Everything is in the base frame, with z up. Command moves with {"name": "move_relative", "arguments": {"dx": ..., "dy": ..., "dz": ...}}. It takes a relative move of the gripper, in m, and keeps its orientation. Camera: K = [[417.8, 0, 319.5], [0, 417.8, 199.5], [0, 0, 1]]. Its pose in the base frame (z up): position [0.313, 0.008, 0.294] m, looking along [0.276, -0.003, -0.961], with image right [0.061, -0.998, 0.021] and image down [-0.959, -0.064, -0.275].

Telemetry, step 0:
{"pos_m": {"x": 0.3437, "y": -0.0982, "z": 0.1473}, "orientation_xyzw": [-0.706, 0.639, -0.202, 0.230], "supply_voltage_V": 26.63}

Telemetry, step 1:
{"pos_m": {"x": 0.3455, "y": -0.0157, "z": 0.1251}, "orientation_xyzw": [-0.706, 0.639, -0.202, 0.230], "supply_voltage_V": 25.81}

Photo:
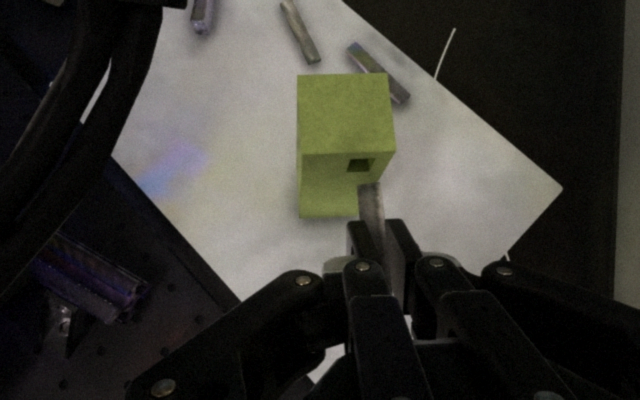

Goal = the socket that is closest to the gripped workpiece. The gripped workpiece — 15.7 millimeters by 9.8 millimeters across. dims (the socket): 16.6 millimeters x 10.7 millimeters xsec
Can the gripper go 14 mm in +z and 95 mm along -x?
{"name": "move_relative", "arguments": {"dx": -0.0950, "dy": 0.0000, "dz": 0.0140}}
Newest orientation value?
[-0.706, 0.639, -0.202, 0.230]
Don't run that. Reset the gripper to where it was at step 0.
{"name": "move_relative", "arguments": {"dx": -0.0018, "dy": -0.0825, "dz": 0.0222}}
